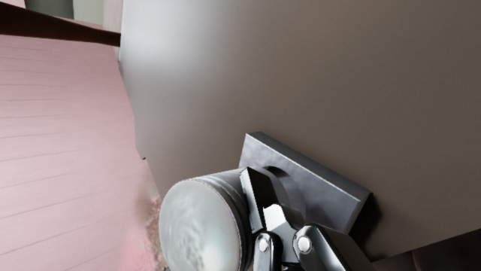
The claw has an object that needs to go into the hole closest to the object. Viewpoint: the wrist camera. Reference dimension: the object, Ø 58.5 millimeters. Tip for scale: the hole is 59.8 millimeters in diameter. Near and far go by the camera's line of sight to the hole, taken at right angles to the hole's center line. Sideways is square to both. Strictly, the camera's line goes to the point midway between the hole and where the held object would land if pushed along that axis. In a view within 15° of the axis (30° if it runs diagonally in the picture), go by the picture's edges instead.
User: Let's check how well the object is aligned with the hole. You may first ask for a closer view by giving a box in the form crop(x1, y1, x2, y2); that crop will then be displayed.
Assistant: crop(140, 61, 350, 271)
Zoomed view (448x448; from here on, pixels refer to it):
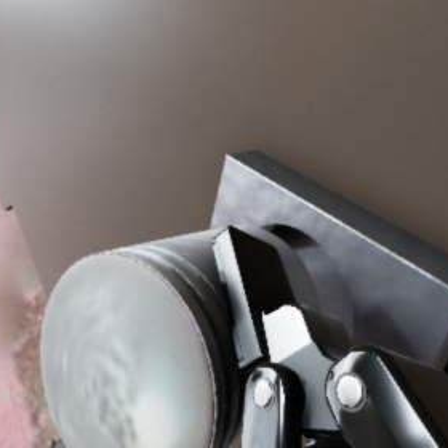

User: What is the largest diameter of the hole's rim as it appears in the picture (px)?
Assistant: 157

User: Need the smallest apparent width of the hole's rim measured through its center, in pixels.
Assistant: 105

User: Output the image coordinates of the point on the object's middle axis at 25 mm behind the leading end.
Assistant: [209, 322]

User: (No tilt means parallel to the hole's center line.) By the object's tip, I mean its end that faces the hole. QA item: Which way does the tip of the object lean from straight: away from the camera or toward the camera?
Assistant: The tip leans 18° away from the camera.

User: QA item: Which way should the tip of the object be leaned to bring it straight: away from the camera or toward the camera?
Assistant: The tip should be leaned 18° toward the camera.

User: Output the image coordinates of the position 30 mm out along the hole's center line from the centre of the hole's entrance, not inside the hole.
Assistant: [235, 322]

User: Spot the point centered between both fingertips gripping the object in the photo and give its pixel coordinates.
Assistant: [173, 284]

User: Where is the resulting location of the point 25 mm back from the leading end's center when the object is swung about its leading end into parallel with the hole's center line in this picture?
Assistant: [194, 327]

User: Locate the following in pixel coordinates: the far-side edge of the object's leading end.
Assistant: [191, 331]

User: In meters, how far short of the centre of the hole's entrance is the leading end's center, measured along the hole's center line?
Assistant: 0.0220 m

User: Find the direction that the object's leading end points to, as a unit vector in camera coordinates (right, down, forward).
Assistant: [0.54, 0.03, 0.84]

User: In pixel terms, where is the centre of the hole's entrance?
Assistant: [287, 295]

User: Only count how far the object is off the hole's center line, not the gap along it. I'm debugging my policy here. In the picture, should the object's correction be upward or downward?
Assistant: Downward

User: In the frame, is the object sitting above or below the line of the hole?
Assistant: Above

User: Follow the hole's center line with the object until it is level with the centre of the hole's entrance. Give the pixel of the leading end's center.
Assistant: [282, 284]

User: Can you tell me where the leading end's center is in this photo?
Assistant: [245, 302]

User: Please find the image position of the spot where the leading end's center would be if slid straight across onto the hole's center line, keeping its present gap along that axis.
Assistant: [250, 315]

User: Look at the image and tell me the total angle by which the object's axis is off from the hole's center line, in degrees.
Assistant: 18
